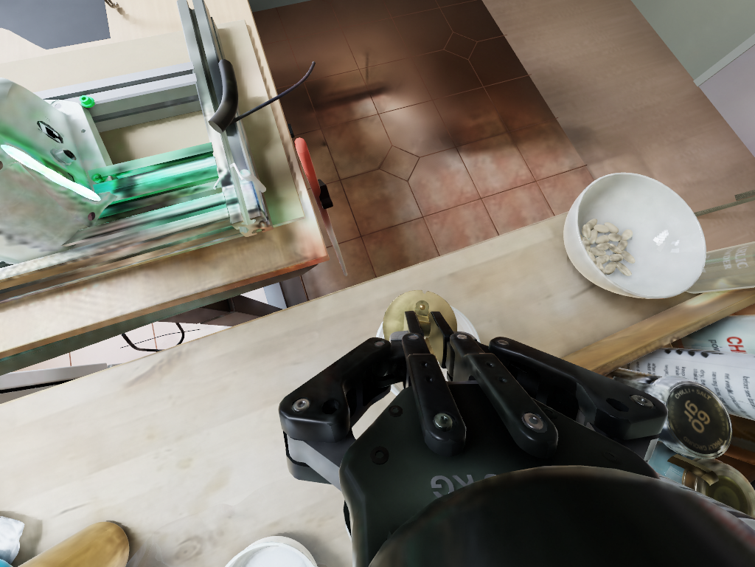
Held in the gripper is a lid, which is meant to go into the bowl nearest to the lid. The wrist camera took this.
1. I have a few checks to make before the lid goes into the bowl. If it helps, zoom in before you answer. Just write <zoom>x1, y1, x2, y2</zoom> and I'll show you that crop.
<zoom>310, 190, 590, 470</zoom>
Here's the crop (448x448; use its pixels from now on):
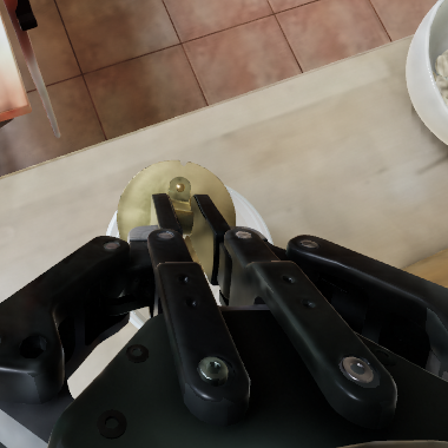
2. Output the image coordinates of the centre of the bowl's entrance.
(195, 258)
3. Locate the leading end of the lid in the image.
(175, 218)
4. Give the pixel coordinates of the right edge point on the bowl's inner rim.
(273, 258)
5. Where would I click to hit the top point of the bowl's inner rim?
(191, 179)
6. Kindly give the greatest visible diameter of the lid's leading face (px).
120
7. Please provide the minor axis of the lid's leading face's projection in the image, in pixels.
116
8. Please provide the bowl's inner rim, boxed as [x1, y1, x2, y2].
[116, 180, 273, 344]
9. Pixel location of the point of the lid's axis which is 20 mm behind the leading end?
(178, 221)
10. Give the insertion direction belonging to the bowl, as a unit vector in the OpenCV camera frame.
[-0.05, 0.21, 0.98]
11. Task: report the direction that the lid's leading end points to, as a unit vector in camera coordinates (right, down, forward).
[0.10, 0.10, 0.99]
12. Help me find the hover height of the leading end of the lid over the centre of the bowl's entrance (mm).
9.8
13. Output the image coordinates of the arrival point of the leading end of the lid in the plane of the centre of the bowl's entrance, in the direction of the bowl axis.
(171, 218)
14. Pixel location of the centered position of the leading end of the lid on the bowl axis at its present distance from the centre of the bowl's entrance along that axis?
(200, 260)
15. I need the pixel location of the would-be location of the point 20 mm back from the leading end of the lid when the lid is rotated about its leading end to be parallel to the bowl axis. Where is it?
(184, 216)
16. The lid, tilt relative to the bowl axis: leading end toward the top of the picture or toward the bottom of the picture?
Up
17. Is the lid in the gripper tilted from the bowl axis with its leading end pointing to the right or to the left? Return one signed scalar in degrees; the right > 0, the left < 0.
9
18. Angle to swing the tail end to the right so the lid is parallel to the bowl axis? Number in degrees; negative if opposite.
9
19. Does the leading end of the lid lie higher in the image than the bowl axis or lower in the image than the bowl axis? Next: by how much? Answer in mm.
20.6 mm higher
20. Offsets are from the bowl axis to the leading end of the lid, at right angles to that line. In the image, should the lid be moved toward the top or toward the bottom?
Bottom
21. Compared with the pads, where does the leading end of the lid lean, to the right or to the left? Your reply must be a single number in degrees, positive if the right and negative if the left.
6
